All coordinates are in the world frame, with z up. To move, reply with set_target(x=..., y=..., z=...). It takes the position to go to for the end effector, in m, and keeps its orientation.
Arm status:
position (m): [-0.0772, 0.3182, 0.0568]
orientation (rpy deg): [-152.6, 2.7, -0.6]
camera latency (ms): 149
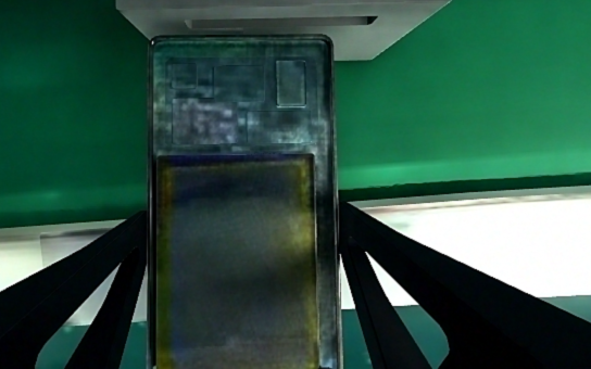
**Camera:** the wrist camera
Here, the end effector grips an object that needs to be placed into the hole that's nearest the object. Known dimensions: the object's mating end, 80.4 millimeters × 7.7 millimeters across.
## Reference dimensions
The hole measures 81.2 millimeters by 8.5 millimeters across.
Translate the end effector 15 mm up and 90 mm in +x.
set_target(x=0.0128, y=0.3182, z=0.0718)
